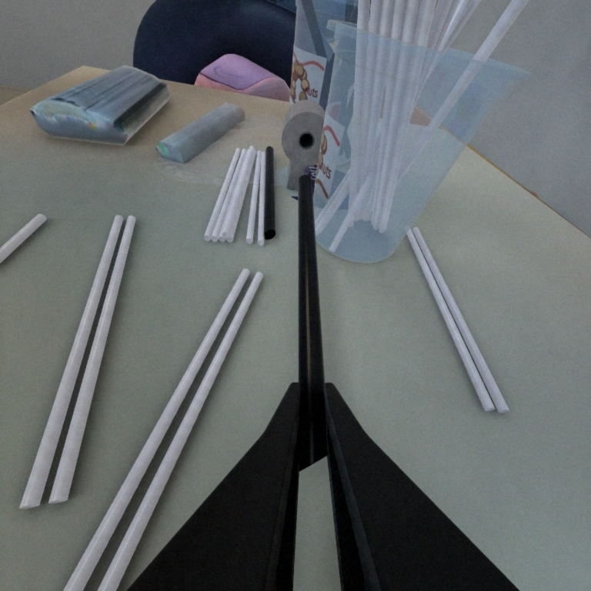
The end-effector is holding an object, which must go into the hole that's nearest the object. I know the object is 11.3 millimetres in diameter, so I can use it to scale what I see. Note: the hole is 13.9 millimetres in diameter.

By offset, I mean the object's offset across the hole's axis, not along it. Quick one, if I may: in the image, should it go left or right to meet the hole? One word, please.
right
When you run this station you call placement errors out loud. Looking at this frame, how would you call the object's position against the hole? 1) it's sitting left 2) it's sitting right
1
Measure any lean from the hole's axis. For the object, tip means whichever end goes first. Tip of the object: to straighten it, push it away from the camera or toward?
Away
